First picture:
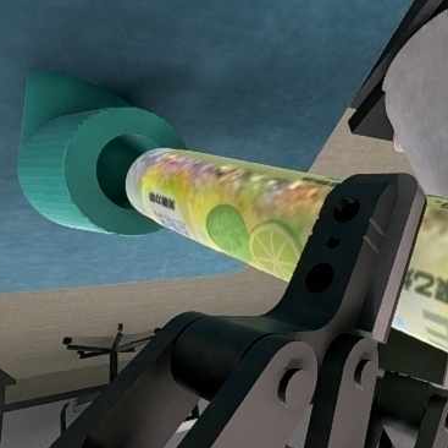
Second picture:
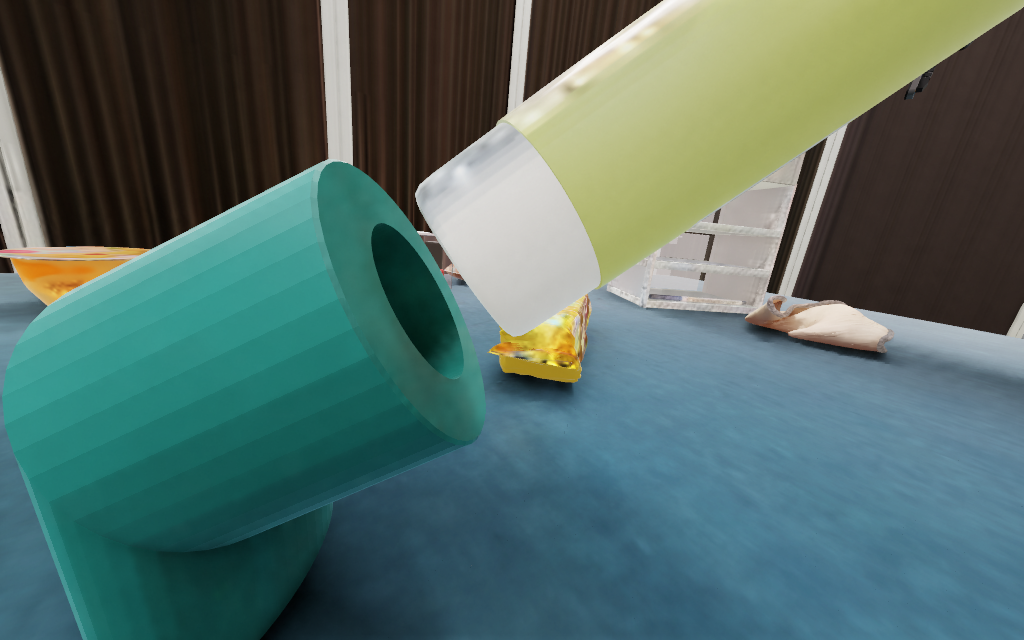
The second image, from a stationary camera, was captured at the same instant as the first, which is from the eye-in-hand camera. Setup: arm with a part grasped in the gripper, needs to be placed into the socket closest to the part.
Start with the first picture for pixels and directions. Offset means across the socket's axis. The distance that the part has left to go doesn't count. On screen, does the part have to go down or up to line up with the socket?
Up
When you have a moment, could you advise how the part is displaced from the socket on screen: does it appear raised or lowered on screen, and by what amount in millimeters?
Lowered, 5.4 mm
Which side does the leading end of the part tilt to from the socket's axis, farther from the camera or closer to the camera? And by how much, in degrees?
Farther, 6.3°
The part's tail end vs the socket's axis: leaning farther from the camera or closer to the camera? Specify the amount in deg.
Closer, 6.3°
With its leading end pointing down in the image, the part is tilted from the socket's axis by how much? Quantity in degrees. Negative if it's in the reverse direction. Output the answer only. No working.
-7.3
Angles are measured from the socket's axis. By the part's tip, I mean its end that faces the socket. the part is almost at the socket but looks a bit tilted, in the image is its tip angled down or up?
its tip is angled up.
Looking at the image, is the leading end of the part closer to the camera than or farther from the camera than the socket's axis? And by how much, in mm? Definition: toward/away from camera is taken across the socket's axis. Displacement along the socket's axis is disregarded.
Farther, 5.5 mm
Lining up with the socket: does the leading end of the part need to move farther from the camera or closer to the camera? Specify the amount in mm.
Closer, 5.5 mm
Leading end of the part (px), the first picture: (161, 183)
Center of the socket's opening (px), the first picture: (136, 172)
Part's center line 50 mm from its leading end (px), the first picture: (215, 200)
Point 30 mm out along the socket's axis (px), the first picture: (171, 172)
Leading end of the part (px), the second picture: (466, 268)
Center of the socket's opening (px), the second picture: (425, 302)
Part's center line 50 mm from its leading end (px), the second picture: (674, 126)
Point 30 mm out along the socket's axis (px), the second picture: (543, 247)
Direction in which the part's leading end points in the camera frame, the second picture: [-0.83, 0.55, 0.05]
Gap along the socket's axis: 13.0 mm
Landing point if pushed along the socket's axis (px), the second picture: (410, 294)
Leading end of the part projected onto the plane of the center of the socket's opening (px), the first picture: (147, 183)
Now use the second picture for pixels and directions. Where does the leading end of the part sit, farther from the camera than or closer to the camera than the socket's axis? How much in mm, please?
Closer, 7.1 mm
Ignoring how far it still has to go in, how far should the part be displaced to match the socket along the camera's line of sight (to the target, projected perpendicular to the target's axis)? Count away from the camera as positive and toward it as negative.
+7.1 mm
